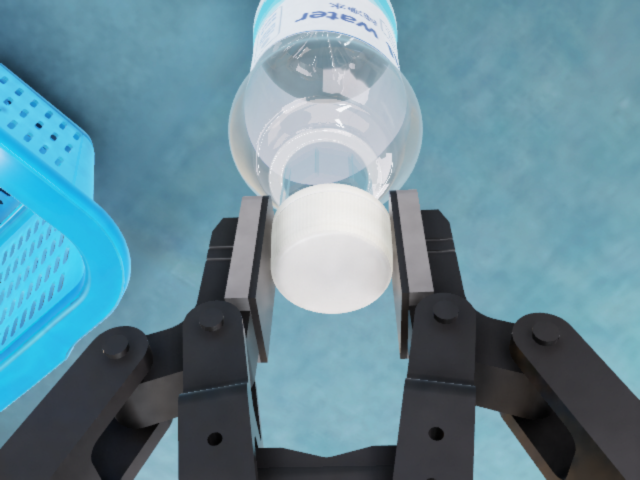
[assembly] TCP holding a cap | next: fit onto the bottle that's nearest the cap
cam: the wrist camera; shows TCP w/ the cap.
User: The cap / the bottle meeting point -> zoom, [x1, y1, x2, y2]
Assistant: [250, 90, 470, 310]
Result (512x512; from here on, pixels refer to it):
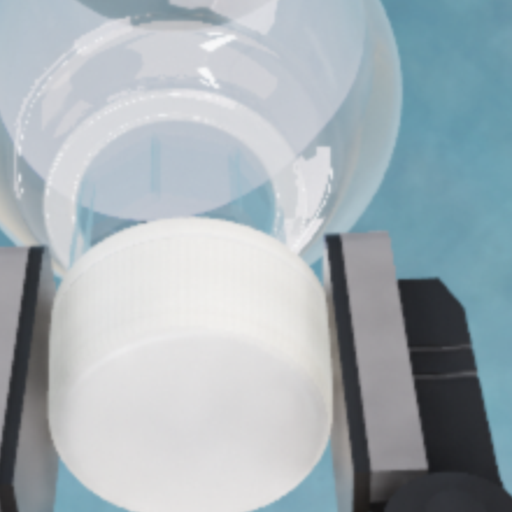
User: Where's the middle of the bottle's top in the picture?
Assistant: [176, 289]
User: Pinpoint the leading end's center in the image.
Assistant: [190, 325]
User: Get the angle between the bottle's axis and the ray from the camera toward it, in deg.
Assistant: 32.9°
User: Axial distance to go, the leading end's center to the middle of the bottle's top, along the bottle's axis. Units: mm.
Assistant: 3.2 mm
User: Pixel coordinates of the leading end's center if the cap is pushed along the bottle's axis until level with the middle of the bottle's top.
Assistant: [190, 309]
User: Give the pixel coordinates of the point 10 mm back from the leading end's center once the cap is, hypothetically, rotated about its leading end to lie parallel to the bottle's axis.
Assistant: [191, 378]
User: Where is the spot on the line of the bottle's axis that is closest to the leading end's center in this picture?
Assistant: [176, 305]
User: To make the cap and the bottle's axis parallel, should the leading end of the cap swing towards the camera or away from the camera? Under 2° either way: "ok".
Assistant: Away
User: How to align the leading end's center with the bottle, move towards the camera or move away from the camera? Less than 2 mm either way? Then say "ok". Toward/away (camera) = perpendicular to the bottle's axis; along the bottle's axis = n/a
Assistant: Towards
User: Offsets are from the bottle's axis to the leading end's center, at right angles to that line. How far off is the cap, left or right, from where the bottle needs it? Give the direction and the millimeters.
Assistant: 1.5 mm right
